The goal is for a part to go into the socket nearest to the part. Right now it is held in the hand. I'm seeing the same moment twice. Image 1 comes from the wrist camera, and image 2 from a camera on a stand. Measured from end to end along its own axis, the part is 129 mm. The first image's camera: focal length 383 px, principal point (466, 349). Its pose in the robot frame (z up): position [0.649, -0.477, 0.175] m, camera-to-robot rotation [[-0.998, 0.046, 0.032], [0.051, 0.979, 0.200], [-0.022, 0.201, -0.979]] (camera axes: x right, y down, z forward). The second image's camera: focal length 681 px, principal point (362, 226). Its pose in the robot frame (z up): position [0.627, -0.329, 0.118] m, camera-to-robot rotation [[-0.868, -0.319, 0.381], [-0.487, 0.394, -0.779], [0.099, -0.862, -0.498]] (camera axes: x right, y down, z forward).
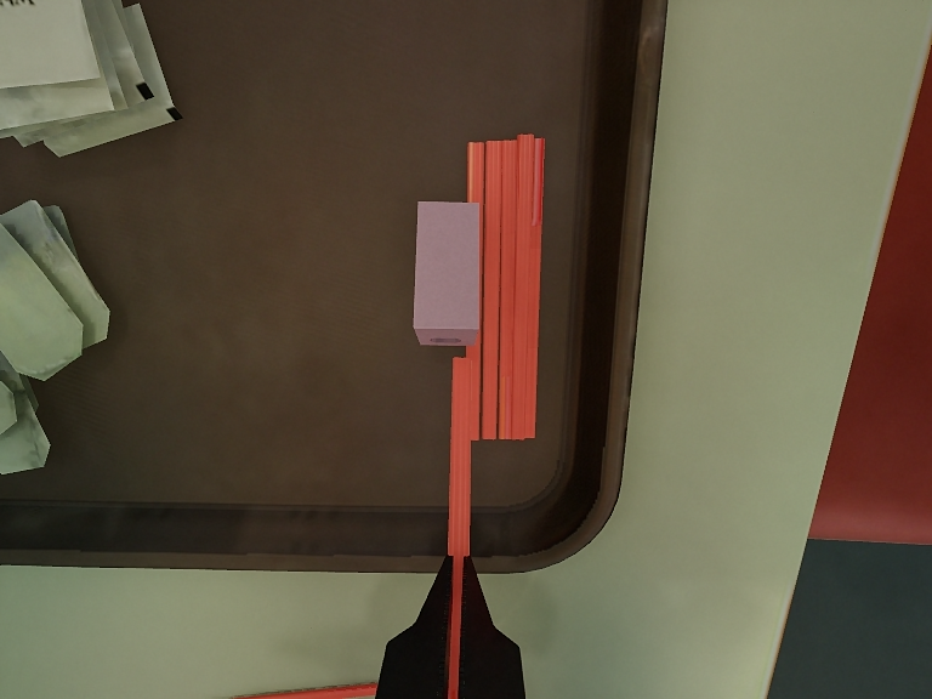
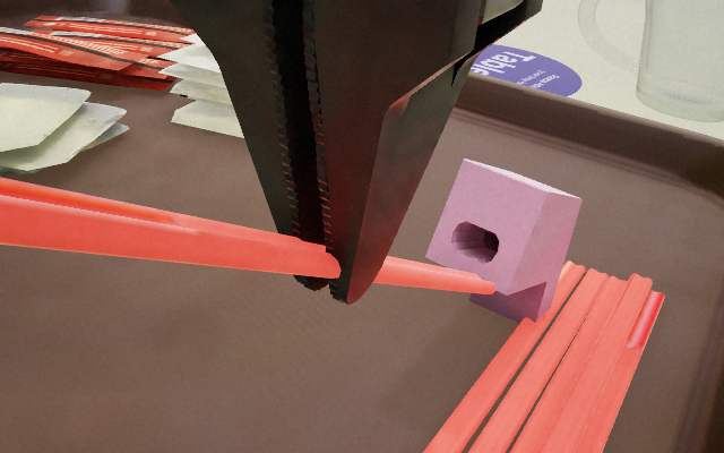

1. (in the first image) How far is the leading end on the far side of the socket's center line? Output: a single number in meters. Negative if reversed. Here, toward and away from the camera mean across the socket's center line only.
0.007

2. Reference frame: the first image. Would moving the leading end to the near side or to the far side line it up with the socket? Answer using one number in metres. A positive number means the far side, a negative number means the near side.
-0.007

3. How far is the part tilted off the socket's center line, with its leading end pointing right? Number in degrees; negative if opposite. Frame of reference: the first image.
0.5

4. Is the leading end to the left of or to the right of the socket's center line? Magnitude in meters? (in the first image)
0.006 m right

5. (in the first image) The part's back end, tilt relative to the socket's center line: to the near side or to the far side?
near side

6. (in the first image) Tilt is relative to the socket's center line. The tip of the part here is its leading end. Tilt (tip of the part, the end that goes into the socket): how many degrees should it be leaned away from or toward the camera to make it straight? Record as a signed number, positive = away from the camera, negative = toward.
-7.0°
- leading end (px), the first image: (462, 358)
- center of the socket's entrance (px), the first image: (445, 340)
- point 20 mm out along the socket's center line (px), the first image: (444, 398)
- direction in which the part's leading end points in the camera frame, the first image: [0.01, -0.95, 0.33]
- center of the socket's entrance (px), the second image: (474, 242)
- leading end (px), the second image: (481, 284)
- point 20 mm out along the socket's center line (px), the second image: (443, 244)
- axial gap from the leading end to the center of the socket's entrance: 0.005 m
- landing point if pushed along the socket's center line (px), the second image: (488, 282)
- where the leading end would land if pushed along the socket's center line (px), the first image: (462, 345)

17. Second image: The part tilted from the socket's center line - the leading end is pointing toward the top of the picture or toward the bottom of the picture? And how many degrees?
6.1° down

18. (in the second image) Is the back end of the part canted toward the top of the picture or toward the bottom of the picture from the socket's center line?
up
